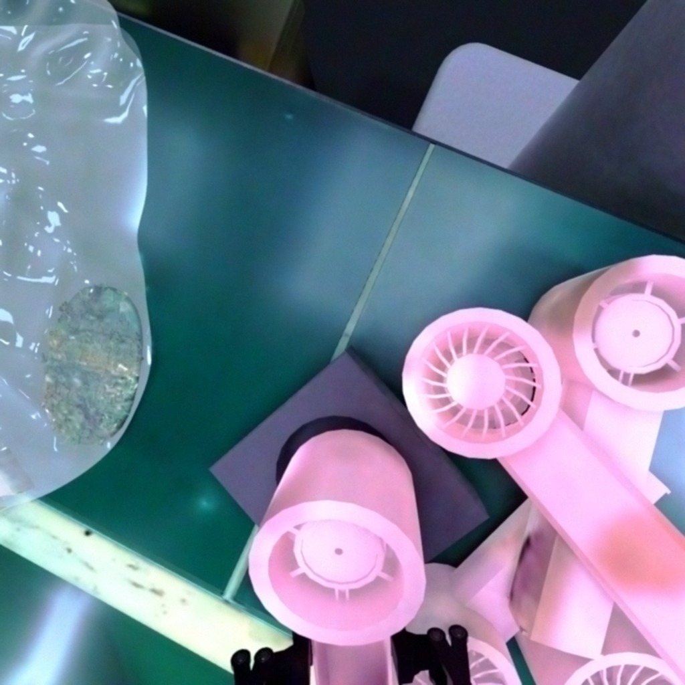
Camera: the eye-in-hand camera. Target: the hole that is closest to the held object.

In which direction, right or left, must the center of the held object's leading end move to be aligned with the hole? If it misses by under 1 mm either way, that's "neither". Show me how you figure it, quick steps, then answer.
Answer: Leading end at (348, 487), hole at (338, 478)
Gap along the axis ≈ 8.4 mm
Pushed straight in, it lands at (350, 479)
Its miss has a component of 12.2 px right
Scale that way ≈ 2.04 px/mm
Offset = 12.2 / 2.04 = 6.0 mm
Final answer: left

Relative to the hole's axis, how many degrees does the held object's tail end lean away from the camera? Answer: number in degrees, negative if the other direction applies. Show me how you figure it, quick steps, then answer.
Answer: If it were straight, the held object would be seen about 27° from end-on
It's seen about 37° from end-on
Its tail end leans 37 - 27 = 10° away from the camera, so its leading end points towards the camera
Final answer: 10
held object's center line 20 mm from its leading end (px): (343, 518)
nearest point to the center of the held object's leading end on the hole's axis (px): (335, 486)
